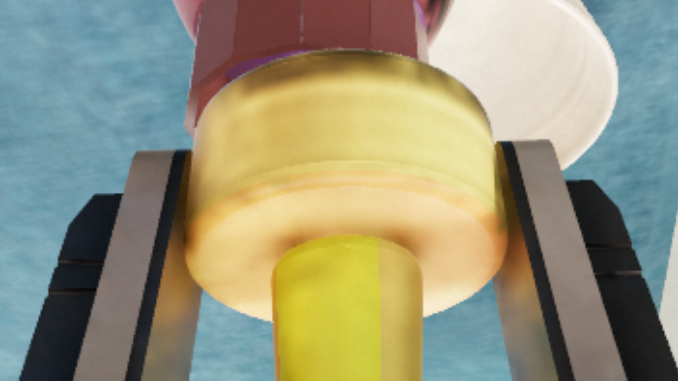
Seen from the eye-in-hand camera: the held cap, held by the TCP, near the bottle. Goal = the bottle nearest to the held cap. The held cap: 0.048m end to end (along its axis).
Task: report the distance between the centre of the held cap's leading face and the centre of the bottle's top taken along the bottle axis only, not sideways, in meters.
0.0026
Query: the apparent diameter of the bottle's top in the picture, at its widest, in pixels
247
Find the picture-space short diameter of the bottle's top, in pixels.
143
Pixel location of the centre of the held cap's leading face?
[343, 138]
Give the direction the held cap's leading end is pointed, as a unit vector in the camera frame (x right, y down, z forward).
[-0.04, -0.74, 0.67]
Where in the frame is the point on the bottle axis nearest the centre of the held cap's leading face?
[308, 139]
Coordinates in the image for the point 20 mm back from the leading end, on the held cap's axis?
[346, 271]
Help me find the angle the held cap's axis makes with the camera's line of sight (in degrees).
55
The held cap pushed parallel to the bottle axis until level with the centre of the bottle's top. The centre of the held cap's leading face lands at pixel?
[343, 123]
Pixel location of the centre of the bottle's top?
[309, 123]
